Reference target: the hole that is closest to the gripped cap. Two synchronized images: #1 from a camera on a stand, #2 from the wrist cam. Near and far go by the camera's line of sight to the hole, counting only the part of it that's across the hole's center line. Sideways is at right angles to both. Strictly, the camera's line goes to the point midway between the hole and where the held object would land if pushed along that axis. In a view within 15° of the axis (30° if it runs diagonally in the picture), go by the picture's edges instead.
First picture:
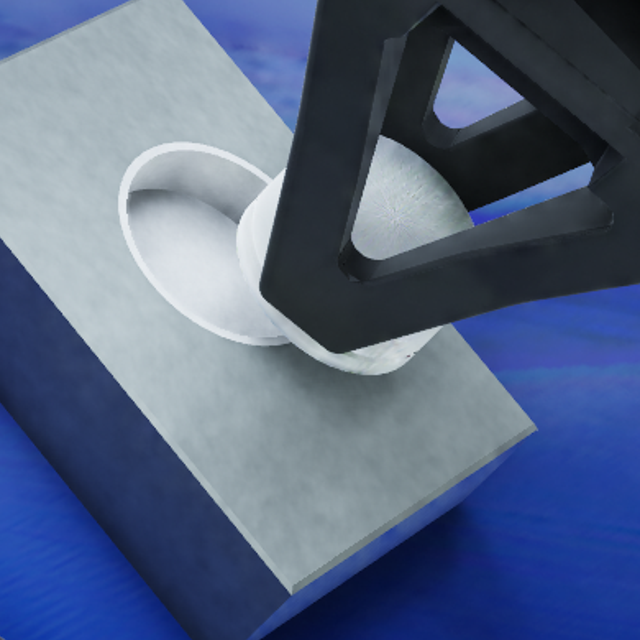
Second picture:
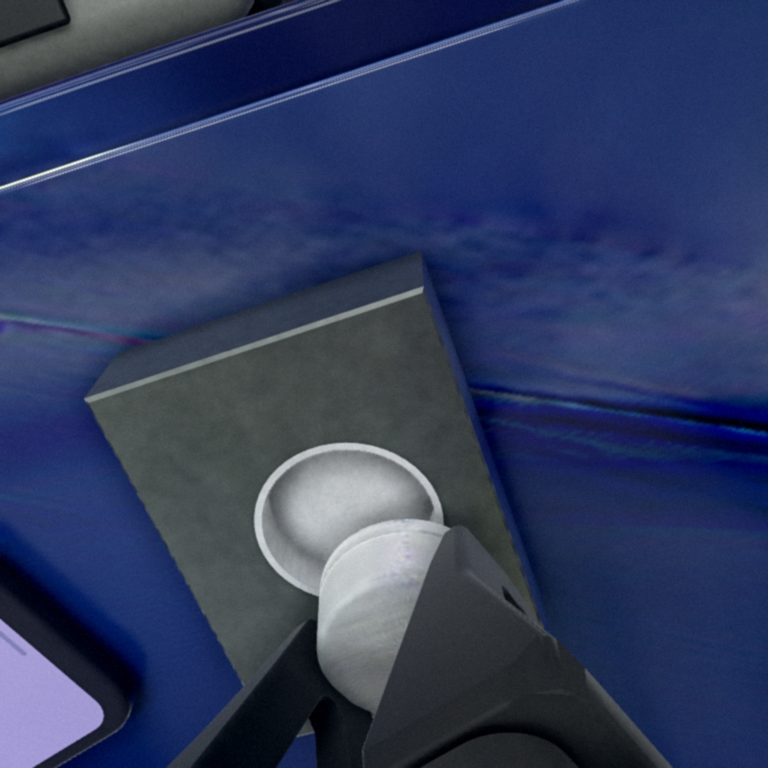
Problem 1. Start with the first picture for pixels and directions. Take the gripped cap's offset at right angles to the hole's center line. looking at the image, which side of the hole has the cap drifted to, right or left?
right
